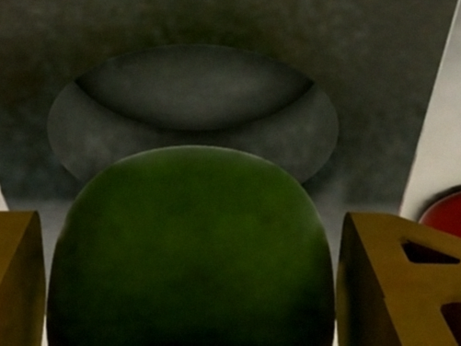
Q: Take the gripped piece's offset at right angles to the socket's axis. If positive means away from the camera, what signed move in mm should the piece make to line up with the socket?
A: -5 mm
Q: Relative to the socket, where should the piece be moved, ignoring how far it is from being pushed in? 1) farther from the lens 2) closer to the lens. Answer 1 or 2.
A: 2
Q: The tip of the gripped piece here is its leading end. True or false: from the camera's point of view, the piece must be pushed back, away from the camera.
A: False
